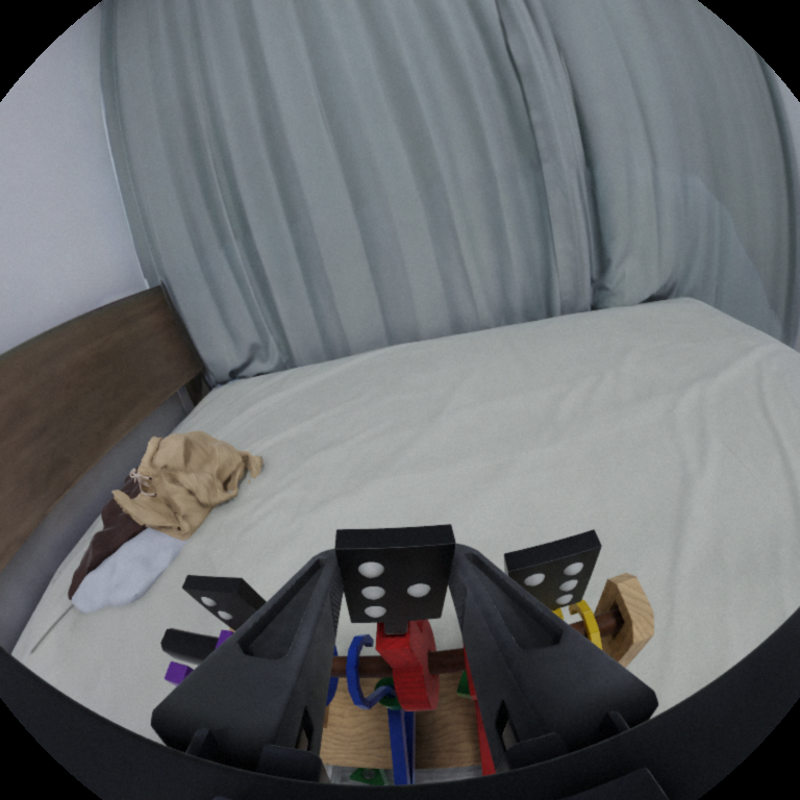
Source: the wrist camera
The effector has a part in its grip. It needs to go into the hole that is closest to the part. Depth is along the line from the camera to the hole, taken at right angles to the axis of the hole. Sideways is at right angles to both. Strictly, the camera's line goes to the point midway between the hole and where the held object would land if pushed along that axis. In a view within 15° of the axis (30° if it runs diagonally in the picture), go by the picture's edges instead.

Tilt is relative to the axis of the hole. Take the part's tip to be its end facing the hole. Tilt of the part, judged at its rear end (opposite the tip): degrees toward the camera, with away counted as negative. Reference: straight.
7°
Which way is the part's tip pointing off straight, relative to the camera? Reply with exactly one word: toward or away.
away
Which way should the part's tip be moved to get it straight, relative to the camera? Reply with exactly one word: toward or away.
toward
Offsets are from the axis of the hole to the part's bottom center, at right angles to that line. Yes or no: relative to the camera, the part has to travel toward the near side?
No
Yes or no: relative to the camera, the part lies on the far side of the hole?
No
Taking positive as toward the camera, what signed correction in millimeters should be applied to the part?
-7.5 mm
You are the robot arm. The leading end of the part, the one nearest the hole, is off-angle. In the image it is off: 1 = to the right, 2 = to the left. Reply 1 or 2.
2
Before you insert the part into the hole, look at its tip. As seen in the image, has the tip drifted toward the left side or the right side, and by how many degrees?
The left side, 12 degrees
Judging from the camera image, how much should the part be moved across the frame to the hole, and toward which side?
0.8 mm toward the left
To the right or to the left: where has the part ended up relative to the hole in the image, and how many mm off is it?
To the right, 0.8 mm
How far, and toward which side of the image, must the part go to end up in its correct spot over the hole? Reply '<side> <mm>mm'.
left 0.8mm
